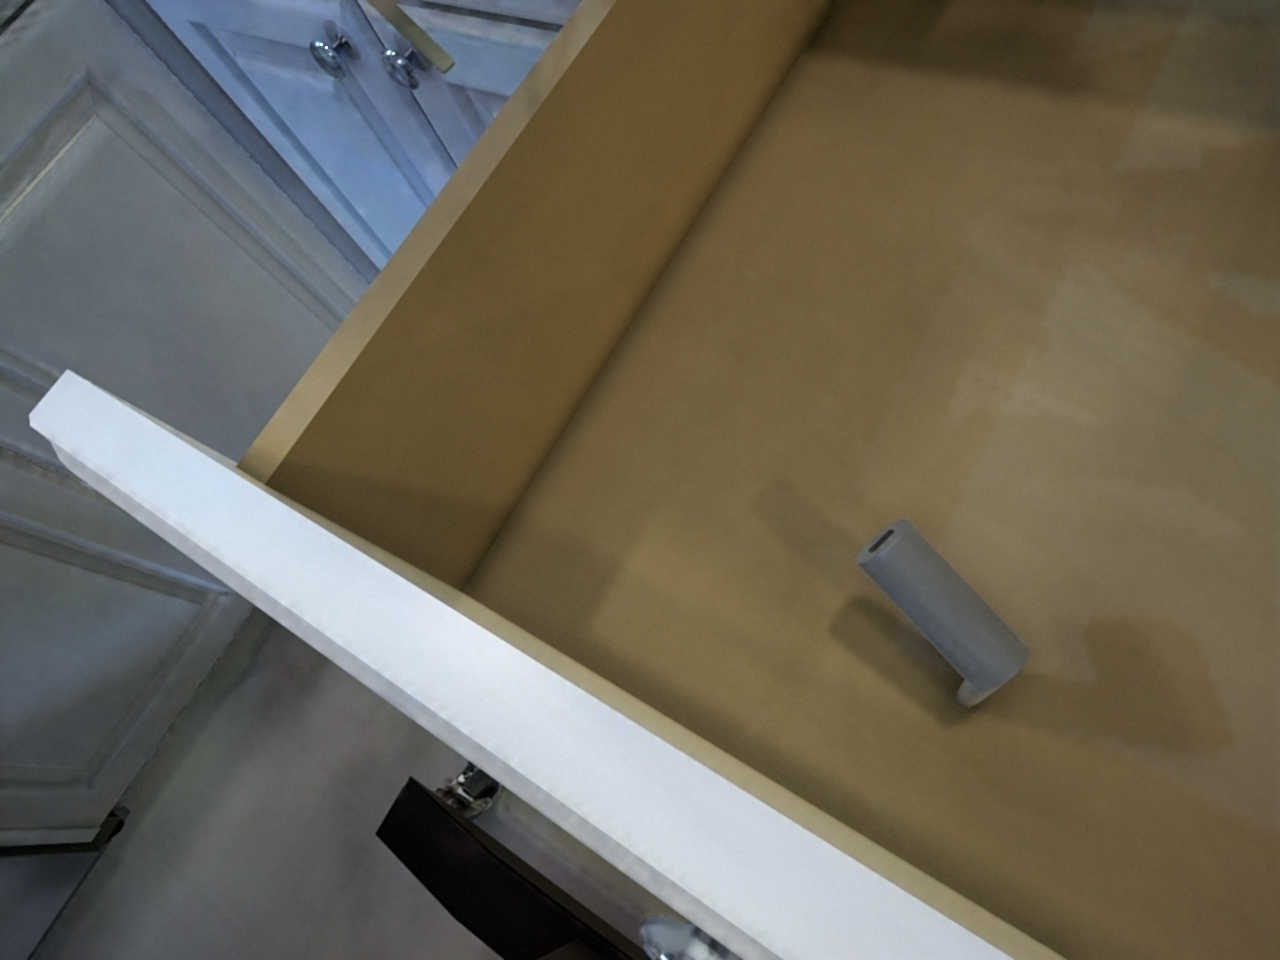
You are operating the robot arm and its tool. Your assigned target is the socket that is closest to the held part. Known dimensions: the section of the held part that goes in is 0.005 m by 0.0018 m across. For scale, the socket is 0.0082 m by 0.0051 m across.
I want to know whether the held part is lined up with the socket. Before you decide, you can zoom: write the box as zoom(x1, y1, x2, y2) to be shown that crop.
zoom(210, 0, 1000, 790)
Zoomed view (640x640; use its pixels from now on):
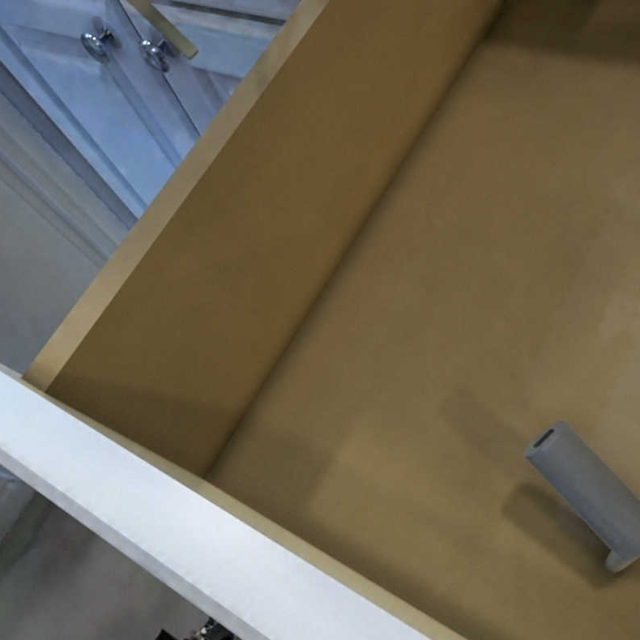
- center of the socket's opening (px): (543, 438)
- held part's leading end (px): (194, 55)
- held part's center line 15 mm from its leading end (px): (159, 21)
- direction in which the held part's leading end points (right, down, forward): [0.73, 0.69, 0.05]
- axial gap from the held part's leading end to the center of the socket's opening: 163.6 mm
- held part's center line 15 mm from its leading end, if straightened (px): (162, 21)
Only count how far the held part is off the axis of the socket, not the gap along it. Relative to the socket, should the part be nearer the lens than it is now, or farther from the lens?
Nearer
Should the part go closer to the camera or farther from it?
Closer
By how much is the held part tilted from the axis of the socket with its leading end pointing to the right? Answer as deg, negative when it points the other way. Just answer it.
+2.6
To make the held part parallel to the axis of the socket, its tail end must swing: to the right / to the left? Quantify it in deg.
2.6 degrees right
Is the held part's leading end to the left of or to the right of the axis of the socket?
right
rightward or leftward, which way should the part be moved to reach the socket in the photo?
leftward
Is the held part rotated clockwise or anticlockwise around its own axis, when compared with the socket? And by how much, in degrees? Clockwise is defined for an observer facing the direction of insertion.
Can't tell exactly from this view: somewhere between 15.0 degrees clockwise and 15.0 degrees anticlockwise. I'd look again from closer, or from another side.
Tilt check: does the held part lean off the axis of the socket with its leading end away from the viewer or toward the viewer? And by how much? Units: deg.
5.7 degrees away
